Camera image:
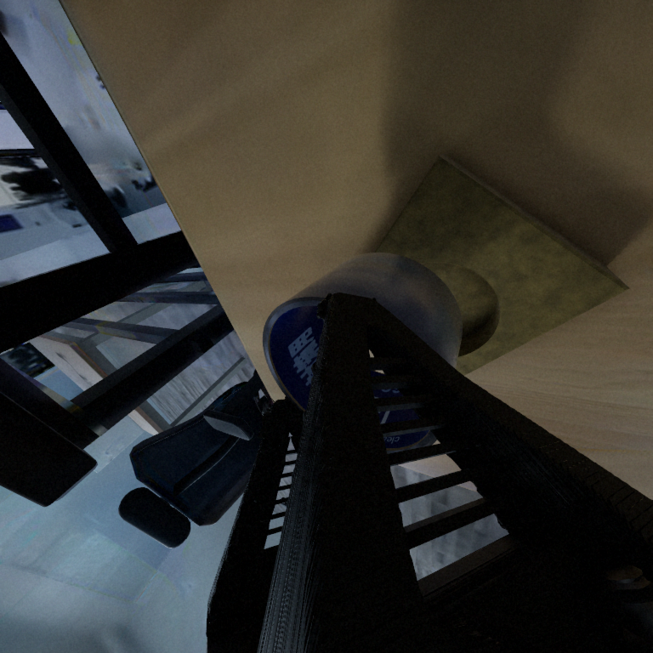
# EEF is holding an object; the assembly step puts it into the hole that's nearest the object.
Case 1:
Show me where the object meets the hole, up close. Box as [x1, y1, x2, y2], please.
[280, 80, 640, 440]
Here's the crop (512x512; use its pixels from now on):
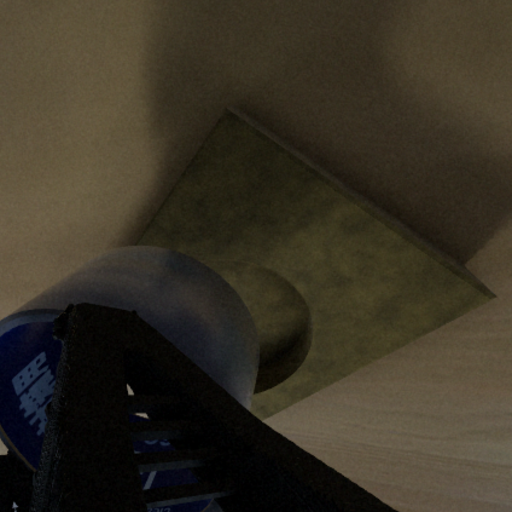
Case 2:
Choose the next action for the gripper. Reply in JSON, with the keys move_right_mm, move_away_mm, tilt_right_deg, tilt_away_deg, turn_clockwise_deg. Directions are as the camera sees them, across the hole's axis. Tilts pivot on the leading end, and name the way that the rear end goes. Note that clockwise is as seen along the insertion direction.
{"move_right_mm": 27.8, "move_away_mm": 17.6, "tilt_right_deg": 5, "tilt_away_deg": 2, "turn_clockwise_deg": 0}
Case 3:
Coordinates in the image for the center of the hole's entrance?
[214, 336]
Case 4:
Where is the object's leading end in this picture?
[143, 347]
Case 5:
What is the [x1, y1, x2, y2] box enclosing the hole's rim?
[135, 258, 313, 397]
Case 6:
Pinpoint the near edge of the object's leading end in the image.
[168, 249]
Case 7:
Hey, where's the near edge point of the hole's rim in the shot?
[245, 261]
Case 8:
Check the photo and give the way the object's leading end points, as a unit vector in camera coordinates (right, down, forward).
[0.51, -0.51, 0.70]
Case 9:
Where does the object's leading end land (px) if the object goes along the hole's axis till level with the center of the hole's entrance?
[169, 293]
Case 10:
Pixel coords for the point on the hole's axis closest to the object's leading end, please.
[199, 401]
